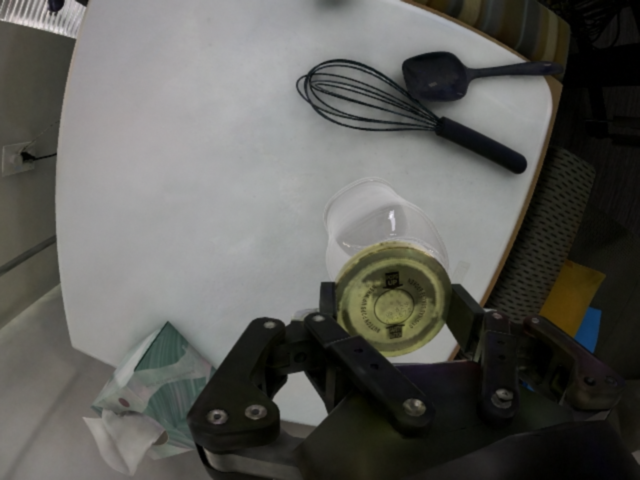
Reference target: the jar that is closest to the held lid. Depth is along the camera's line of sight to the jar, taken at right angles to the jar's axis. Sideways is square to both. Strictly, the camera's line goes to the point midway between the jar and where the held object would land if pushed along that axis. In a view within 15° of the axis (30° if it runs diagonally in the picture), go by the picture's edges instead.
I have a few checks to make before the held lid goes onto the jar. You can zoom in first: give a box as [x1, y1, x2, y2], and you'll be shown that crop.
[300, 120, 550, 370]
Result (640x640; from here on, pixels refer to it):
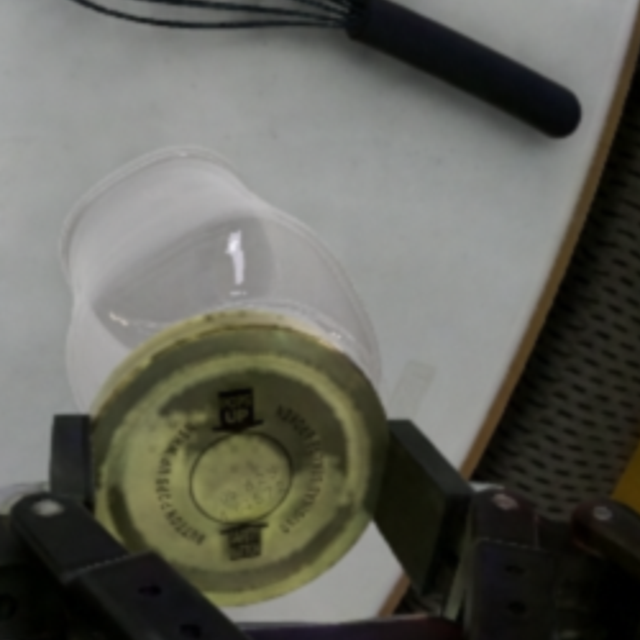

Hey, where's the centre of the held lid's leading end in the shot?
(231, 456)

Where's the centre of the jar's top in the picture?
(269, 446)

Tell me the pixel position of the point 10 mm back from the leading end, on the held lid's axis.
(240, 478)

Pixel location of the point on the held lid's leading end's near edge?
(169, 325)

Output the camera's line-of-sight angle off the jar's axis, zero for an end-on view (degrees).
33

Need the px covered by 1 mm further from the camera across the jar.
3.7

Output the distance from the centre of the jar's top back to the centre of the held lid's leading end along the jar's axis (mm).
6

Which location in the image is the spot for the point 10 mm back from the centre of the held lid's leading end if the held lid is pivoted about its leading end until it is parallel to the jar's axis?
(241, 481)

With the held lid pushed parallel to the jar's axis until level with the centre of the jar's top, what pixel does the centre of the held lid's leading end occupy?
(225, 442)

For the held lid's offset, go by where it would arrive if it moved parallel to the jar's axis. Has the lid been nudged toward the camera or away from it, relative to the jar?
Toward it

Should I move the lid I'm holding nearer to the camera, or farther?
I should move it farther.

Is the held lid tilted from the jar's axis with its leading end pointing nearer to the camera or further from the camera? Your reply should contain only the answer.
Further

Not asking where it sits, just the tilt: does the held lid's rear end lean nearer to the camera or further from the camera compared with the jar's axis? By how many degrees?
4 degrees nearer
